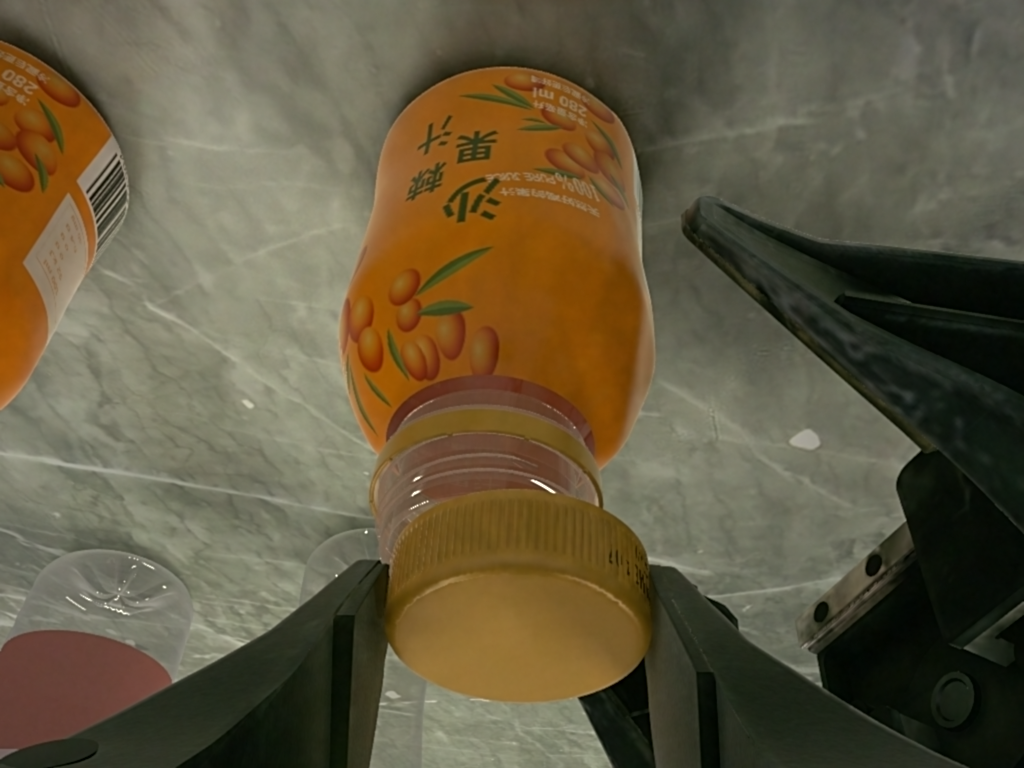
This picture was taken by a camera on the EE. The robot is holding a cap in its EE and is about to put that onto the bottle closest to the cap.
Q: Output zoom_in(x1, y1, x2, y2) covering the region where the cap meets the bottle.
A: zoom_in(220, 210, 760, 750)
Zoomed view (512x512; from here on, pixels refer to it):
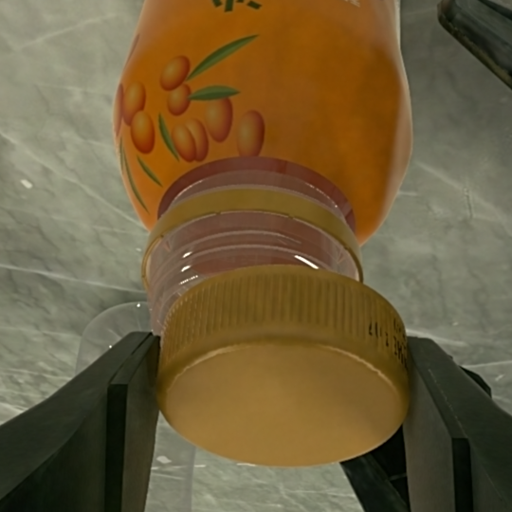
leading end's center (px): [284, 341]
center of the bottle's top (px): [248, 330]
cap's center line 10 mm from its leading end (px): [282, 394]
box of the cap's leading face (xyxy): [163, 263, 406, 405]
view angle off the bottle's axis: 56 degrees
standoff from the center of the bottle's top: 5 mm
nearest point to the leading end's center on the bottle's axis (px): [247, 353]
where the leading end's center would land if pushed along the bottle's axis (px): [285, 318]
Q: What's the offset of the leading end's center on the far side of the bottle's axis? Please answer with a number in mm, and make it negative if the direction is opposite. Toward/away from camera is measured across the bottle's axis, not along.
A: -4
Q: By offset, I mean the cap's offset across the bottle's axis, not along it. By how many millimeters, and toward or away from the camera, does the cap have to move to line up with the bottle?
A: 4 mm away from the camera.
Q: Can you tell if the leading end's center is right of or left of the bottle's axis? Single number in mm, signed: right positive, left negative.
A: +6
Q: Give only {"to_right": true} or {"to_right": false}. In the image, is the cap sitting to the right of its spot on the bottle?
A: {"to_right": true}
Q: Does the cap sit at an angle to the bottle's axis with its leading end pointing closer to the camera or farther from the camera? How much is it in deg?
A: 1 degree farther
